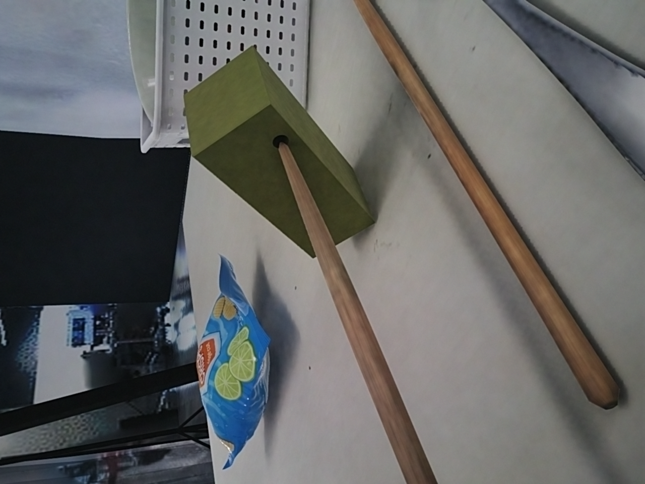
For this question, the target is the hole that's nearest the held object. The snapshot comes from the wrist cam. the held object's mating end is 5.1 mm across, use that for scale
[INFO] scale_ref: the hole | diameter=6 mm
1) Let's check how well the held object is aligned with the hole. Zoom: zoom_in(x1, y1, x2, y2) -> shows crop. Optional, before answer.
zoom_in(240, 130, 340, 230)
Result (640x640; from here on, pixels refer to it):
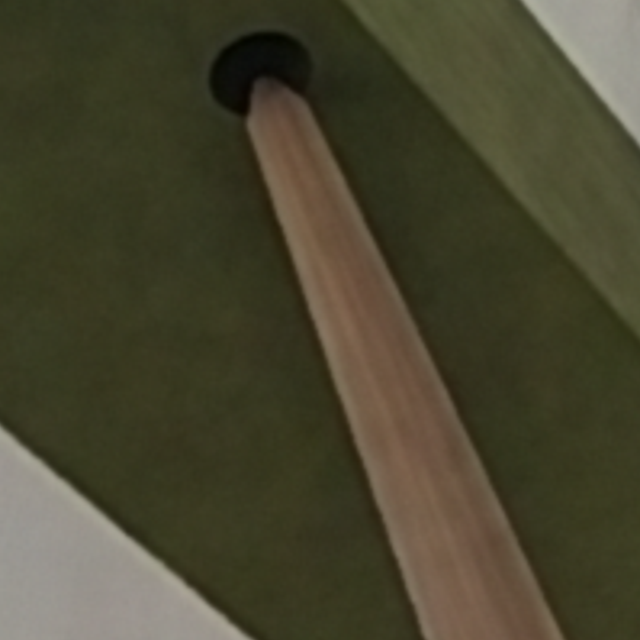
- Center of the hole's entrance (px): (260, 74)
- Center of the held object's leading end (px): (264, 84)
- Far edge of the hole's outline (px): (272, 113)
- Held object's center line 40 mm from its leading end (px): (467, 578)
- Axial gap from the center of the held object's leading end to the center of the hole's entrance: 0.2 mm
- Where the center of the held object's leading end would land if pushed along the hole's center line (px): (264, 83)
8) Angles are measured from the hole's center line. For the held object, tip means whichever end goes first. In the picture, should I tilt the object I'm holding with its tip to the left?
No
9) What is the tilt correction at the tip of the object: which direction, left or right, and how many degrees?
Right, 4°
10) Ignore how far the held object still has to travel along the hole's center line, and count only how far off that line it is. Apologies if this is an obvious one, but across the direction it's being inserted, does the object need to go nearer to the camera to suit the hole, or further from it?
nearer
